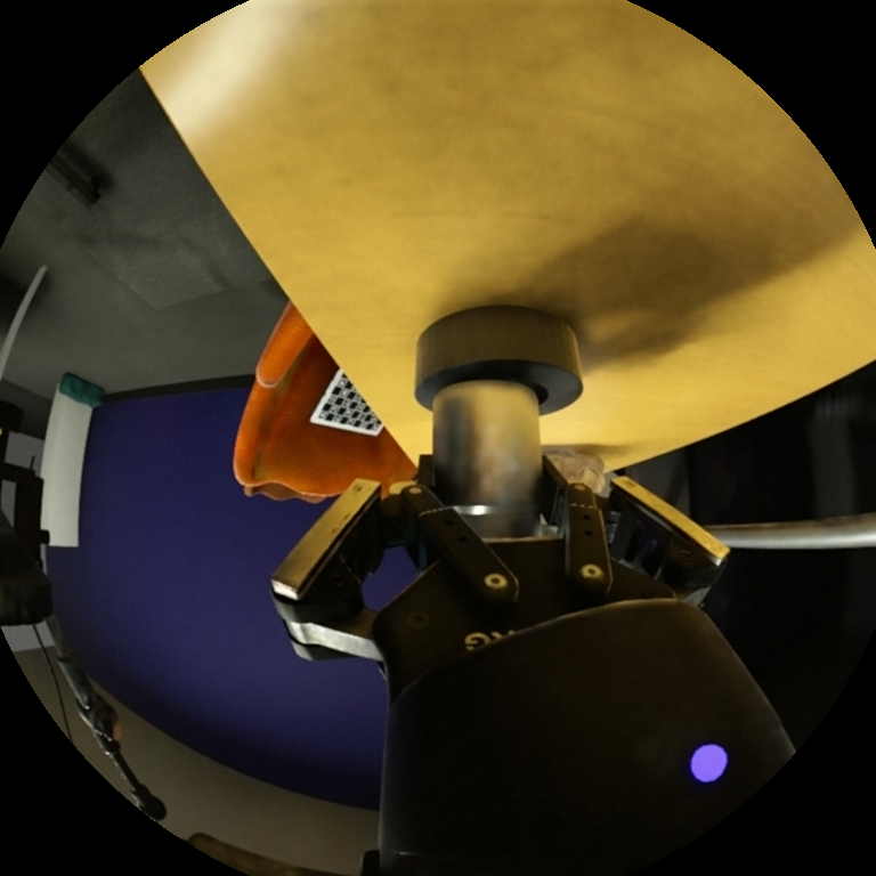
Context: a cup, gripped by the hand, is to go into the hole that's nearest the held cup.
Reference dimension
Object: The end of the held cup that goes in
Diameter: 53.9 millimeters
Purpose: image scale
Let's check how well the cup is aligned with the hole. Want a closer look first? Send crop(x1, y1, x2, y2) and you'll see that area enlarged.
crop(270, 280, 610, 620)
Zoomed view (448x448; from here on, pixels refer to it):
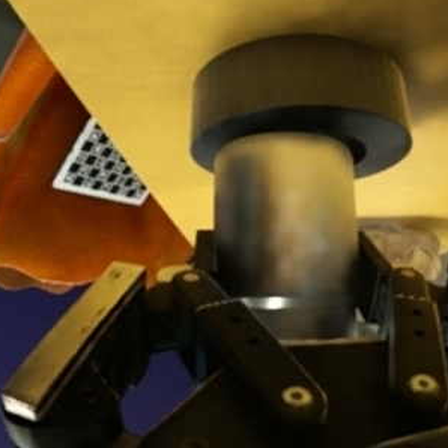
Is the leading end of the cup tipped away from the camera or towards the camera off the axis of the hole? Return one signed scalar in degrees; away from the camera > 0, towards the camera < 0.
-5
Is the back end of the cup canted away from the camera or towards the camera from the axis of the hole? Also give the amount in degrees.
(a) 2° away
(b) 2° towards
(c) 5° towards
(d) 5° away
d
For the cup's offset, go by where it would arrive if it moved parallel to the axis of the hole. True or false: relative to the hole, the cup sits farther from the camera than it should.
False
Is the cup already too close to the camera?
Yes
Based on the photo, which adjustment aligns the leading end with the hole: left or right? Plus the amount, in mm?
7.4 mm right
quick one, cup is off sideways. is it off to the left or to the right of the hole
to the left
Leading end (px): (283, 149)
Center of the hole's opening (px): (301, 156)
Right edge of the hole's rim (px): (366, 154)
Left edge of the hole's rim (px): (236, 159)
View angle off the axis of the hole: 70°
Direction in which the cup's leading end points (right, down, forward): [0.00, -0.99, 0.14]
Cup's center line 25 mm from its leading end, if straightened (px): (284, 212)
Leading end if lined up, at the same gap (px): (301, 162)
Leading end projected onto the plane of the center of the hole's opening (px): (282, 143)
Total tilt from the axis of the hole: 5°
